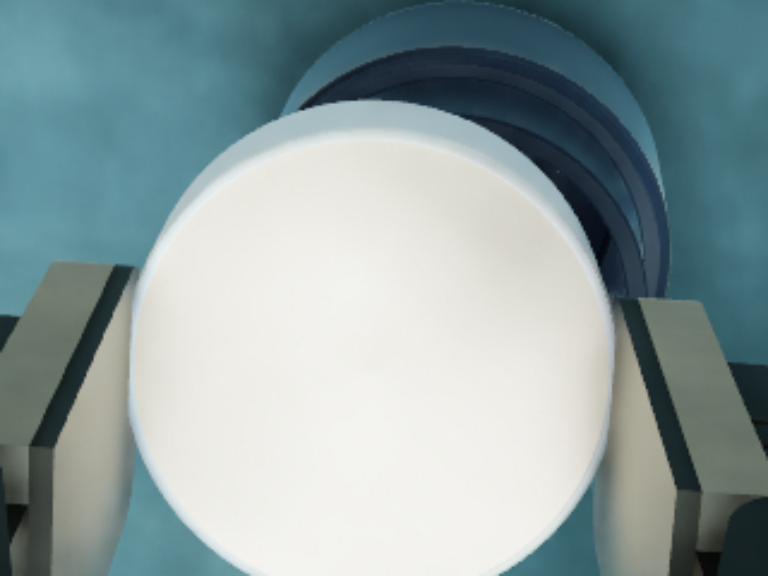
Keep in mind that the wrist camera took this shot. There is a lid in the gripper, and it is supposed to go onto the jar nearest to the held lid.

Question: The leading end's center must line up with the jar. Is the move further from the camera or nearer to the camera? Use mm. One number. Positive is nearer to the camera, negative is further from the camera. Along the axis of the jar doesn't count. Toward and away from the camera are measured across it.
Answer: -1
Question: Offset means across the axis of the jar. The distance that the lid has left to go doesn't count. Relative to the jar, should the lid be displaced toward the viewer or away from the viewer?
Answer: Away from the viewer
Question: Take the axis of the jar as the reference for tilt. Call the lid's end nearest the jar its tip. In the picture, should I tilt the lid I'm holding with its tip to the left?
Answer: No
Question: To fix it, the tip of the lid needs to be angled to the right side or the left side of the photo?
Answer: It needs to be angled to the right side.
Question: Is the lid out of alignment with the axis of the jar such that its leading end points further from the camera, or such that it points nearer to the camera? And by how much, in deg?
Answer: 8° further
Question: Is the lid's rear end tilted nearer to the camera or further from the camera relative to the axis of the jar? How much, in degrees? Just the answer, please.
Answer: 8° nearer
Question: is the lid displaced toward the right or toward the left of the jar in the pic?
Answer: toward the left
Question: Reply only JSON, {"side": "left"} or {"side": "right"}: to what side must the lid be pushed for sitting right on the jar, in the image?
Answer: {"side": "right"}
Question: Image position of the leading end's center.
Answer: (372, 327)
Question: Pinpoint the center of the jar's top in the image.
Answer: (448, 301)
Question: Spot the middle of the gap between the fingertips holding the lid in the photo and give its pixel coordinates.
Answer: (367, 419)
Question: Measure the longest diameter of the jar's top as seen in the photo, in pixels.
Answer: 396
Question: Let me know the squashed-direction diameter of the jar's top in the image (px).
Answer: 361
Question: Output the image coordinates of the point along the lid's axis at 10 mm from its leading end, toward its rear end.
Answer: (370, 365)
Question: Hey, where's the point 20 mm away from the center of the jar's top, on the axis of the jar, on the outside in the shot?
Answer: (437, 400)
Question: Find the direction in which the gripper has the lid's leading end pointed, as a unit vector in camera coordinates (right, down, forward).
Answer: [0.05, -0.14, 0.99]
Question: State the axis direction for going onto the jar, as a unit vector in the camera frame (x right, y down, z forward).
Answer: [0.11, -0.26, 0.96]
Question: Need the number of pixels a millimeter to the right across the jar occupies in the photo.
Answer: 11.0
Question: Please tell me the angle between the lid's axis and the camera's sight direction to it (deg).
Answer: 17
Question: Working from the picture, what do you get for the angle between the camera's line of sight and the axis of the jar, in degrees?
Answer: 24
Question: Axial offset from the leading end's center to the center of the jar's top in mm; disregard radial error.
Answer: 11 mm
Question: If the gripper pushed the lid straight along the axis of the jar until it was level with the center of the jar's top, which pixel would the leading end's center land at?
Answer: (382, 279)
